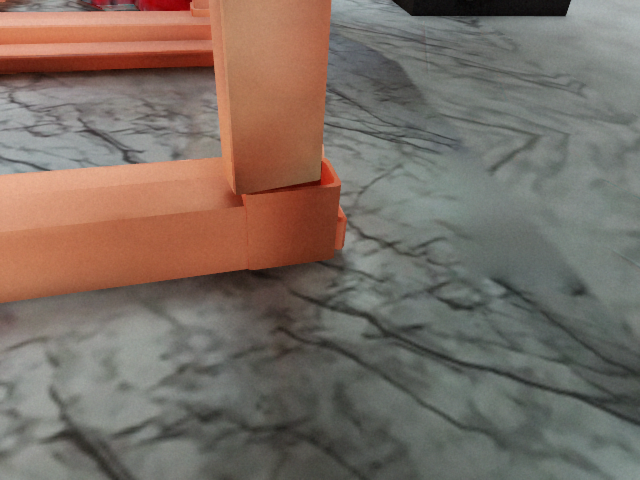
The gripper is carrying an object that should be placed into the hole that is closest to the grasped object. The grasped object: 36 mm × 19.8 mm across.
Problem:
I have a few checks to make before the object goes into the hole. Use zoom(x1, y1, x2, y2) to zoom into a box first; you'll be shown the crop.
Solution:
zoom(60, 0, 390, 330)
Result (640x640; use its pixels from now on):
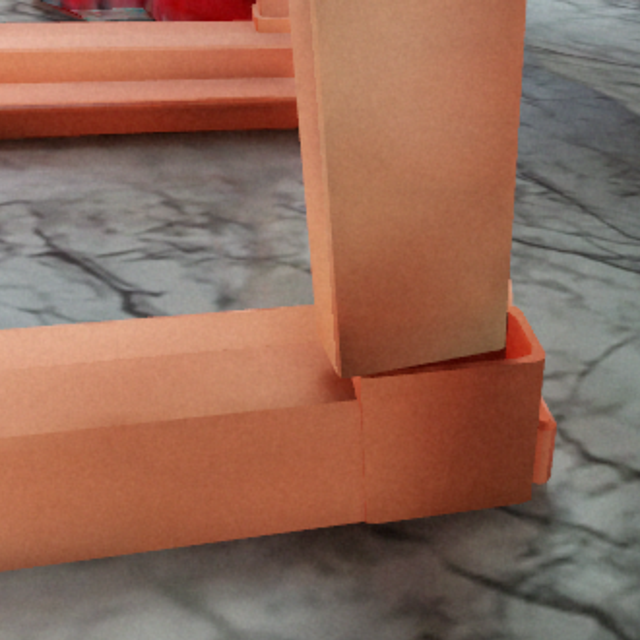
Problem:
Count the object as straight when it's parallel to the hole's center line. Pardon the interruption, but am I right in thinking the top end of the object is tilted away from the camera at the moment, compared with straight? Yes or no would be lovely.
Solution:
No
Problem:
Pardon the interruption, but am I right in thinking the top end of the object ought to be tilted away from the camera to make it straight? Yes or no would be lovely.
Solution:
Yes
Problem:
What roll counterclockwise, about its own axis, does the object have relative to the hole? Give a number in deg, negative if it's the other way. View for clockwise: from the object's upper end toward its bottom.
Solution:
7
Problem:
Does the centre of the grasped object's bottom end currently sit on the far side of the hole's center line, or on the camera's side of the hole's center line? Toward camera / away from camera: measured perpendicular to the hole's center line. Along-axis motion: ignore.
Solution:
camera's side
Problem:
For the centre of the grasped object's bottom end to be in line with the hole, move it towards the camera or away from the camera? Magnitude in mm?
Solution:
3.5 mm away
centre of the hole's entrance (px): (443, 339)
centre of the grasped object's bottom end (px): (410, 338)
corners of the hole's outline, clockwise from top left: (350, 323), (512, 308), (538, 356), (365, 373)
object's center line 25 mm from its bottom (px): (409, 228)
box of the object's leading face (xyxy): [314, 301, 508, 379]
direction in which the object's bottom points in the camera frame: [-0.05, 0.76, 0.65]
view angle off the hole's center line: 59°
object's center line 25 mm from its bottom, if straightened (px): (410, 226)
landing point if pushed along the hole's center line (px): (410, 347)
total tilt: 2°
